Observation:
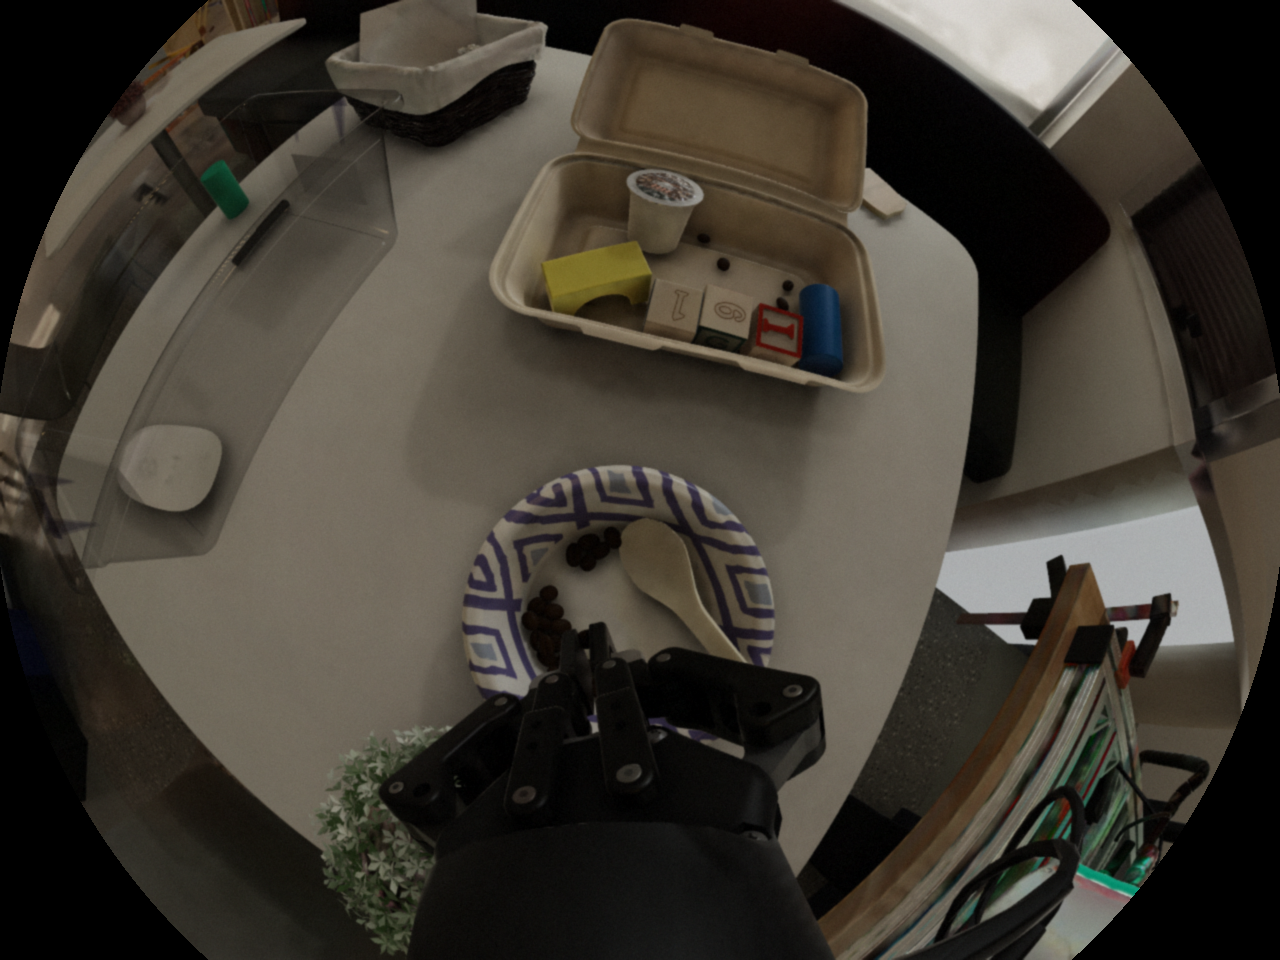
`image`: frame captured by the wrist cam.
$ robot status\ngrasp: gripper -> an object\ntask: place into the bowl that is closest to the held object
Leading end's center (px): (587,637)
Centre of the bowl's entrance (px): (624,624)
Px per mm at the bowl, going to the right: 2.2
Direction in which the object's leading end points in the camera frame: [-0.18, -0.05, 0.98]
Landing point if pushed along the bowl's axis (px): (587,635)
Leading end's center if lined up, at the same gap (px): (626,626)
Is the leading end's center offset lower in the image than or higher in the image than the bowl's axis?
Lower
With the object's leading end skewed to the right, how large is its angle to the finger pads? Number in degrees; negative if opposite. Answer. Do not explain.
-4
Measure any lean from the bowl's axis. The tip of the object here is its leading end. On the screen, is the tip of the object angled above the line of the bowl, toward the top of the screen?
Yes
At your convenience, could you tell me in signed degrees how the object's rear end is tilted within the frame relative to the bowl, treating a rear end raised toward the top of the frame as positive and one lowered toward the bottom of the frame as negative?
-16°
